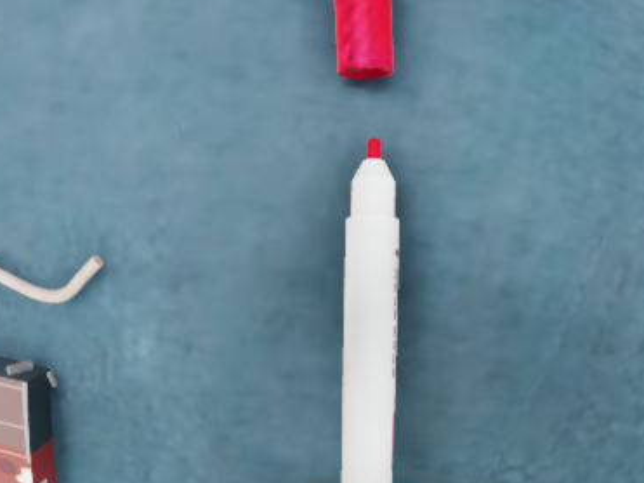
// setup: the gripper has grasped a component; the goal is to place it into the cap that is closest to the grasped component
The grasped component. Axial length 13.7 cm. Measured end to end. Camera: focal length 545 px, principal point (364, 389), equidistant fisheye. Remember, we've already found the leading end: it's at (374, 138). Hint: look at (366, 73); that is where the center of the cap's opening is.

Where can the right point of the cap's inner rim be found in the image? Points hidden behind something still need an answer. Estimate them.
(390, 73)

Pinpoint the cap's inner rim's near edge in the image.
(365, 69)

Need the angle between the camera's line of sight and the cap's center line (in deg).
79

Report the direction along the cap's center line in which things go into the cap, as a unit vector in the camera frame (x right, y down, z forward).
[-0.04, -0.93, -0.38]

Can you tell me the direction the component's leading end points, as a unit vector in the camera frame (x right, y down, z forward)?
[0.02, -0.99, -0.11]

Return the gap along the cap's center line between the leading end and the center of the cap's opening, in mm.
19.2

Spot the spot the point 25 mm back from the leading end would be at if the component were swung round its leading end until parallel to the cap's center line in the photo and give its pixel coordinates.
(377, 224)

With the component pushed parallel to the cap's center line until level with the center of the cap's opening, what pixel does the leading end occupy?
(371, 73)

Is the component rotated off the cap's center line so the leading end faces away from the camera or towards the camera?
Away

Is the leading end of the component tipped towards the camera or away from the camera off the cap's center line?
Away

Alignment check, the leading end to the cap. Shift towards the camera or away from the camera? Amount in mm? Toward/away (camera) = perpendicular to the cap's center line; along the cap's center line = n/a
Unclear from this view: probably between 7.0 mm towards and 5.0 mm away. I'd look again from closer, or from another side.

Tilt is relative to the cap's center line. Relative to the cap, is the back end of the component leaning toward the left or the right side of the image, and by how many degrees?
Toward the left side, 3 degrees

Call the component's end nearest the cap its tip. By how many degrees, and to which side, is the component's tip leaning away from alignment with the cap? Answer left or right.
3 degrees, right

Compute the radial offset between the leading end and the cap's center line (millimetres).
1.6
